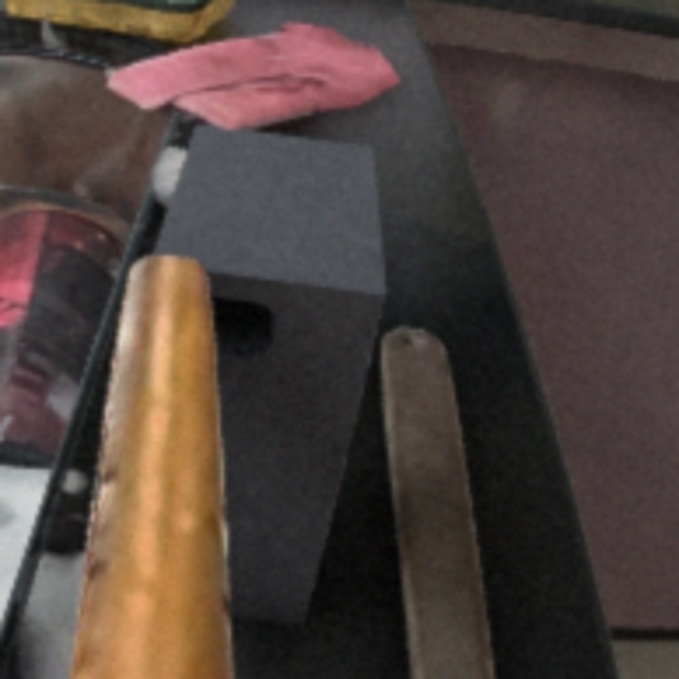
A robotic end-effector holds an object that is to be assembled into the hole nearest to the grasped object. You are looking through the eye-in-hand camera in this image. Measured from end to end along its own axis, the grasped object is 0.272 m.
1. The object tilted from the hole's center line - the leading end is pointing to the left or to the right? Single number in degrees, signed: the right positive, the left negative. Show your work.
Leading end at (168, 278)
50 mm back along its center line: (157, 578)
If it were straight, that would be at (89, 545)
The difference has a component of 73.1 px to the right
At about 10.19 px/mm, that's 73.1 / 10.19 = 7.2 mm
Its tail end leans asin(7.2 / 50) = 8° that way, so its leading end points to the left
Answer: -8
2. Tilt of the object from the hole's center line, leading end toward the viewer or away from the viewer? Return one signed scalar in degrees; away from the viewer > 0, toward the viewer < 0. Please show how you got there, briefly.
Leading end at (168, 278)
50 mm back along its center line: (157, 578)
If it were straight, that would be at (89, 545)
The difference has a component of 21.2 px away from the viewer
At about 6.42 px/mm, that's 21.2 / 6.42 = 3.3 mm
Its tail end leans asin(3.3 / 50) = 4° that way, so its leading end points toward the viewer
Answer: -4
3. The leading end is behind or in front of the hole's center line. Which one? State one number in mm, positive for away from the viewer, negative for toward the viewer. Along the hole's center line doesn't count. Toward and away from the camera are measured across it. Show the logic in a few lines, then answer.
Leading end at (168, 278), hole at (226, 327)
Gap along the axis ≈ 4.6 mm
Pushed straight in, it lands at (172, 261)
Its miss has a component of 51.8 px toward the viewer
Scale that way ≈ 5.76 px/mm
Offset = 51.8 / 5.76 = 9.0 mm
Answer: -9.0
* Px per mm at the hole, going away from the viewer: 5.6
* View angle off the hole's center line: 35 degrees
